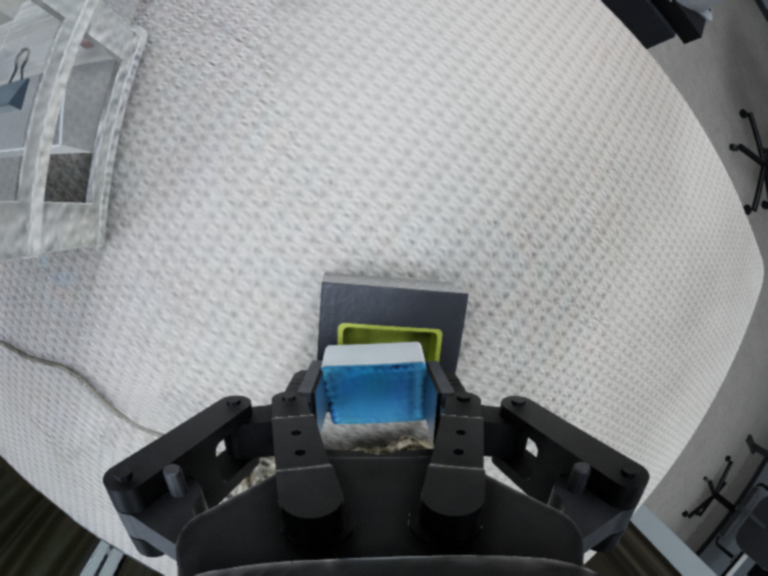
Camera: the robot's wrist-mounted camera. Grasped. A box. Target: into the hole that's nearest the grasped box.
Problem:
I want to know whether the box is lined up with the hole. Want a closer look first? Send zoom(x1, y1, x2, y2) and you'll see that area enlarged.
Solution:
zoom(300, 250, 540, 490)
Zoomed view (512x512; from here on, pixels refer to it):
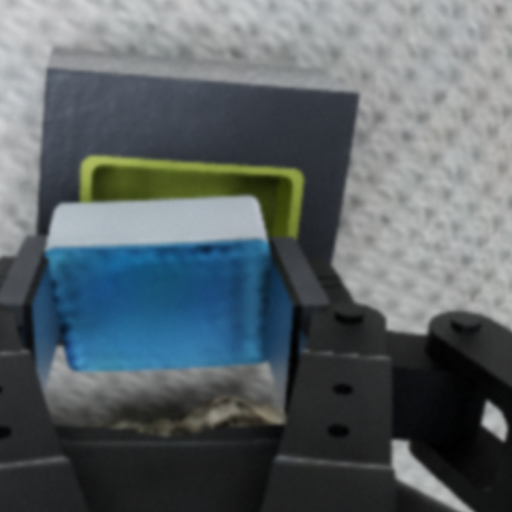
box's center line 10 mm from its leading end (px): [162, 285]
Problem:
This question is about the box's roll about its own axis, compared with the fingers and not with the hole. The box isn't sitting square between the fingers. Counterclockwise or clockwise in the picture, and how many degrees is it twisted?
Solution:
Counterclockwise, 4°
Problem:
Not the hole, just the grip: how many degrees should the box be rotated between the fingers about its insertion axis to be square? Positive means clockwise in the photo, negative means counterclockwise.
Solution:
4°
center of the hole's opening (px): [190, 241]
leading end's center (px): [161, 259]
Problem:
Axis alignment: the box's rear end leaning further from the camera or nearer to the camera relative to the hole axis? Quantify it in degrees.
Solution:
8° further
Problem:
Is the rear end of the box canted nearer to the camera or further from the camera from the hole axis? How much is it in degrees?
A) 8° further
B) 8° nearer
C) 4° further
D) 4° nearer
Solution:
A
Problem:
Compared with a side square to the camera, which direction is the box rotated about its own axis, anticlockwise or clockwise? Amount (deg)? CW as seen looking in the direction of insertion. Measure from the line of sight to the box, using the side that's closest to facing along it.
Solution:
2° anticlockwise
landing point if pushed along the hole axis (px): [158, 246]
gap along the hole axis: 7.4 mm
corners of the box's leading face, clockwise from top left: [54, 201], [262, 191], [259, 309], [71, 317]
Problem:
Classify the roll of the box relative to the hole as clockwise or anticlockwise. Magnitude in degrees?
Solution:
9° anticlockwise
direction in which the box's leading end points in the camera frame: [-0.03, -0.35, 0.94]
